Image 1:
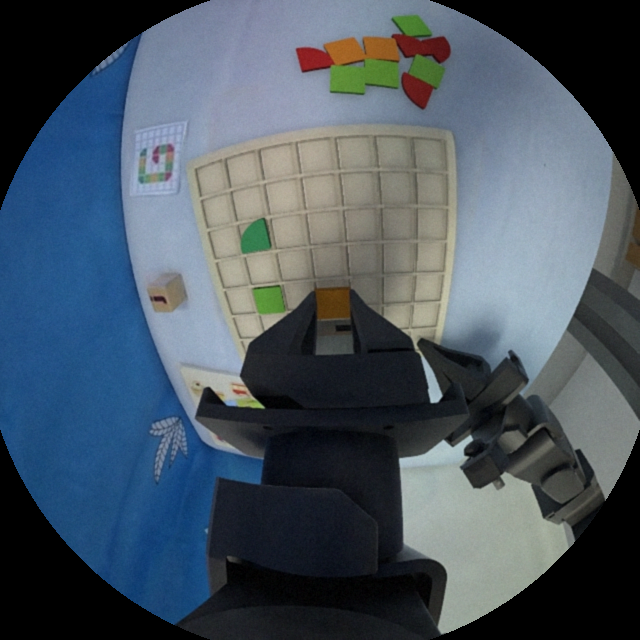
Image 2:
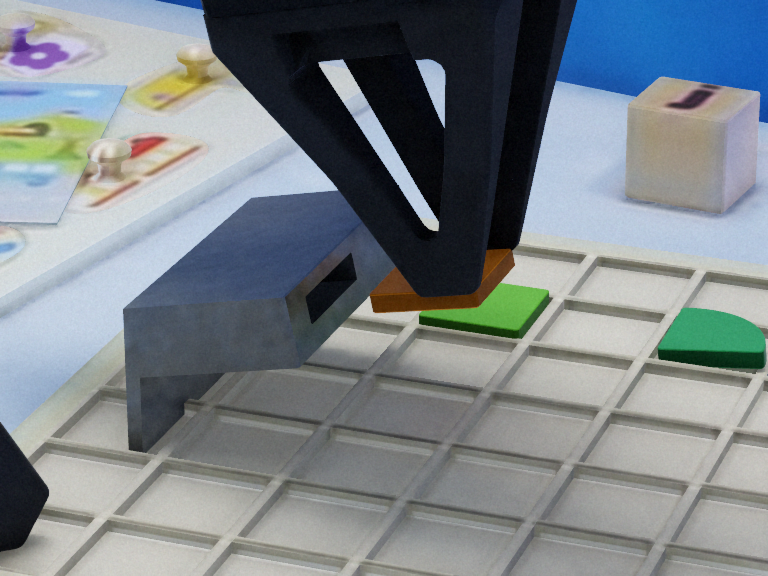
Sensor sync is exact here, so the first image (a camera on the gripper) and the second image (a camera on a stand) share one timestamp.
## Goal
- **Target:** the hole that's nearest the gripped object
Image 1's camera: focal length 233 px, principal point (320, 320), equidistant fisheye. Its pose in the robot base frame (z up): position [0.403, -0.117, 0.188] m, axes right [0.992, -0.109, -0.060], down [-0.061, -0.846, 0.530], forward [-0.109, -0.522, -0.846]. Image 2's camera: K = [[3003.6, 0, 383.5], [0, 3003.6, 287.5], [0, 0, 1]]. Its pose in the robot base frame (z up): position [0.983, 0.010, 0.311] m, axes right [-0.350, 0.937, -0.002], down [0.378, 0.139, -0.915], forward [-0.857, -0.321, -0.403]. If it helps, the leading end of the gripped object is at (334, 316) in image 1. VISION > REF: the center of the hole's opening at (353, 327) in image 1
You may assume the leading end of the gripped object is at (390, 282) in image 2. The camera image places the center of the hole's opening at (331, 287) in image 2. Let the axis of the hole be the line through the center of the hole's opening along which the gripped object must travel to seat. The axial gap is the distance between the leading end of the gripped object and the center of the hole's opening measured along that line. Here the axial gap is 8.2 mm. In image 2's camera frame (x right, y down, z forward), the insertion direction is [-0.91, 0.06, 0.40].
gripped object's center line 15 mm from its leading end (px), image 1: (333, 301)
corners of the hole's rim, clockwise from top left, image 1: (334, 325), (370, 323), (371, 329), (334, 331)
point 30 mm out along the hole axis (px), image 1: (352, 297)
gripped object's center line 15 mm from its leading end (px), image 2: (451, 279)
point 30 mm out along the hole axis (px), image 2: (455, 279)
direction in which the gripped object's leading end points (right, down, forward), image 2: [-0.91, 0.05, 0.41]
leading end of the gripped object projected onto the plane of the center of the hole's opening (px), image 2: (357, 285)
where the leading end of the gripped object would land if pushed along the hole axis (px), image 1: (335, 324)

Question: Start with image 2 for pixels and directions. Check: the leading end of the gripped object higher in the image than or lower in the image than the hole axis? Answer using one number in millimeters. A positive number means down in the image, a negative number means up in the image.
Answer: -0.2

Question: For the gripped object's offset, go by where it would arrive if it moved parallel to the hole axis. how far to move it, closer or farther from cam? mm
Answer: closer, 14.3 mm
